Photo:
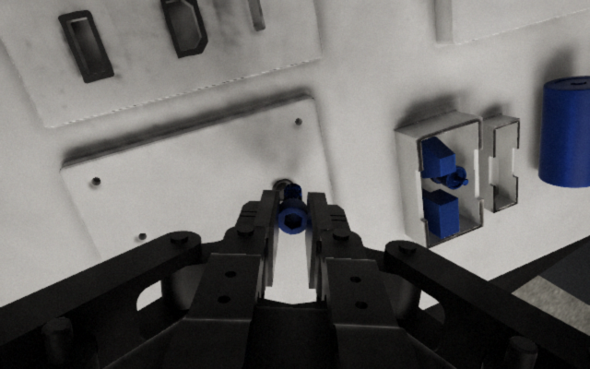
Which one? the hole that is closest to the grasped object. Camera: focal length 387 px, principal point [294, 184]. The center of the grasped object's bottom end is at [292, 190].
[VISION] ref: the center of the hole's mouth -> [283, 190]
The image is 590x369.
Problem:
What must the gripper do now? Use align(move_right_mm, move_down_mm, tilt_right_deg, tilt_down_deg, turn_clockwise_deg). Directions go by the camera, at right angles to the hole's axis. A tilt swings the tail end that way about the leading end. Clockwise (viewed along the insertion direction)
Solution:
align(-1.5, 2.9, 18, -5, 0)
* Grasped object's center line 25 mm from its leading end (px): [293, 217]
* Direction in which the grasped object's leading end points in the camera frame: [-0.01, -0.41, 0.91]
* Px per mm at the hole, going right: 2.0
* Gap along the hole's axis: 0.96 cm
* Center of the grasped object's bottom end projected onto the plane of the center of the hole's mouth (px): [286, 184]
